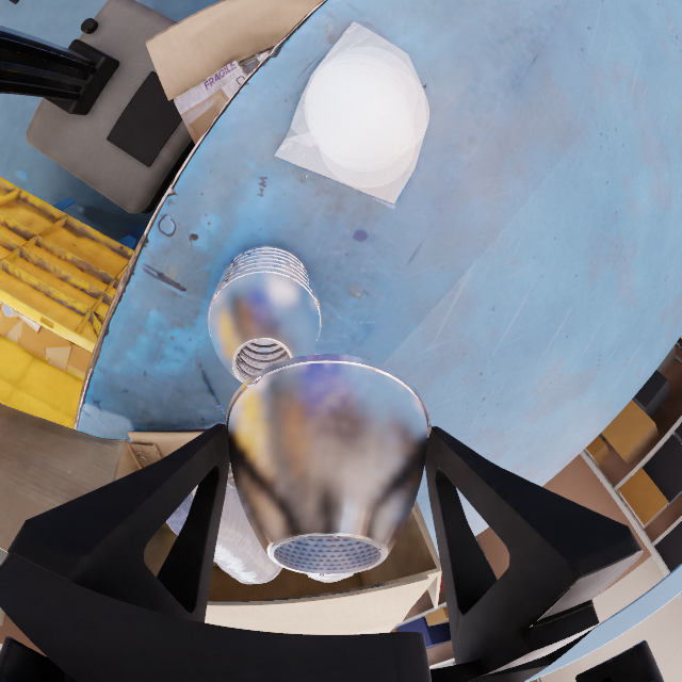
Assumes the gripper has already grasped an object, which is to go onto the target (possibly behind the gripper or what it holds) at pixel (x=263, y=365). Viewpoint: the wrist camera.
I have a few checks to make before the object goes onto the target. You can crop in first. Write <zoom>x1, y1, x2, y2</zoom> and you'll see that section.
<zoom>80, 180, 500, 600</zoom>
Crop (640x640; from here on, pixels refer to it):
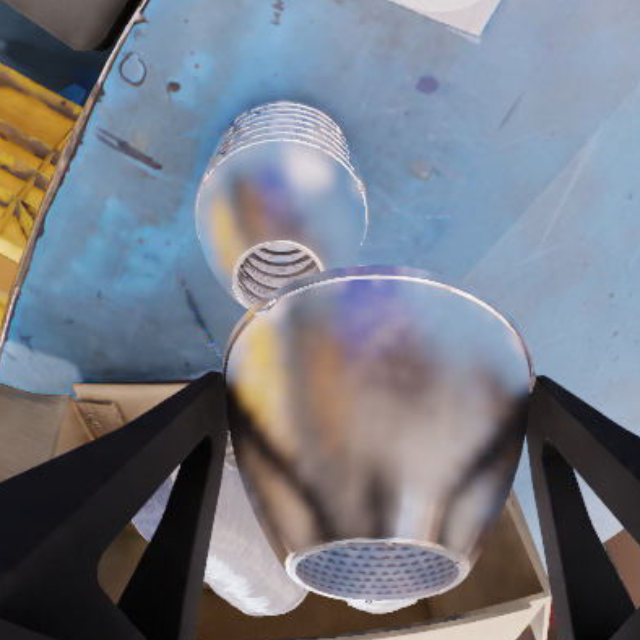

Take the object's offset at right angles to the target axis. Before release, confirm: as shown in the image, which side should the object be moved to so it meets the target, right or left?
Left

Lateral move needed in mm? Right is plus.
-24.0 mm

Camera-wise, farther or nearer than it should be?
Nearer

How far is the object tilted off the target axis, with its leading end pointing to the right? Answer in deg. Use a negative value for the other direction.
9
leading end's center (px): (377, 391)
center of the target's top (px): (279, 282)
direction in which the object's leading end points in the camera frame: [-0.02, -0.54, 0.84]
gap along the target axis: 61.5 mm
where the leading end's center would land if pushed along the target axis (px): (350, 251)
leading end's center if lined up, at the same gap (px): (279, 428)
